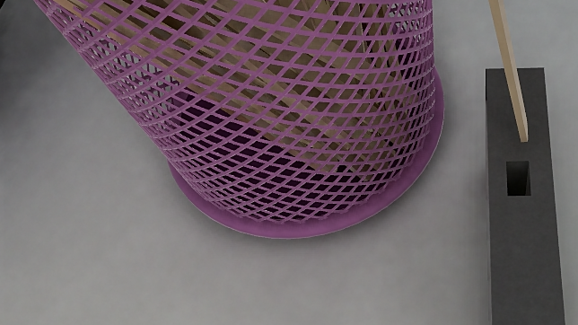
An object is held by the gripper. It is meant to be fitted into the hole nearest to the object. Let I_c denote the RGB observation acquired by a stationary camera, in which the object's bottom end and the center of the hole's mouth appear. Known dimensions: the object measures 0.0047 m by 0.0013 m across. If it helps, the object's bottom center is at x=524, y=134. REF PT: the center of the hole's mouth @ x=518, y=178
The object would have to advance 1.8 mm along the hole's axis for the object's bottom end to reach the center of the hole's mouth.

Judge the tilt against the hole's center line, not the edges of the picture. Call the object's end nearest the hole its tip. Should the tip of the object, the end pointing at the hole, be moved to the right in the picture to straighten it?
No
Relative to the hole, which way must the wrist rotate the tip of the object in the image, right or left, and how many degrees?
Left, 7 degrees
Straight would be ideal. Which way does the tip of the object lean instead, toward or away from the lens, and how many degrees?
Away from the lens, 10°
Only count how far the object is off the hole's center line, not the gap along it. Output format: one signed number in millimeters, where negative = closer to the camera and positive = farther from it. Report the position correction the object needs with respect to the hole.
-9.5
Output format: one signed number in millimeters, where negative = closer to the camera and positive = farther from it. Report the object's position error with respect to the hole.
9.5
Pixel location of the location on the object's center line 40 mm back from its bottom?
x=502, y=29
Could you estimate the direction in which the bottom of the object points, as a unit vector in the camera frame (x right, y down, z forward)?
[0.17, 0.39, 0.90]
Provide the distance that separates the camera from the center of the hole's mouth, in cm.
14.0 cm
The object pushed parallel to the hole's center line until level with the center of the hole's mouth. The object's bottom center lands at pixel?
x=524, y=139
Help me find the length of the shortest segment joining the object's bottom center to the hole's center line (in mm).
9.5 mm
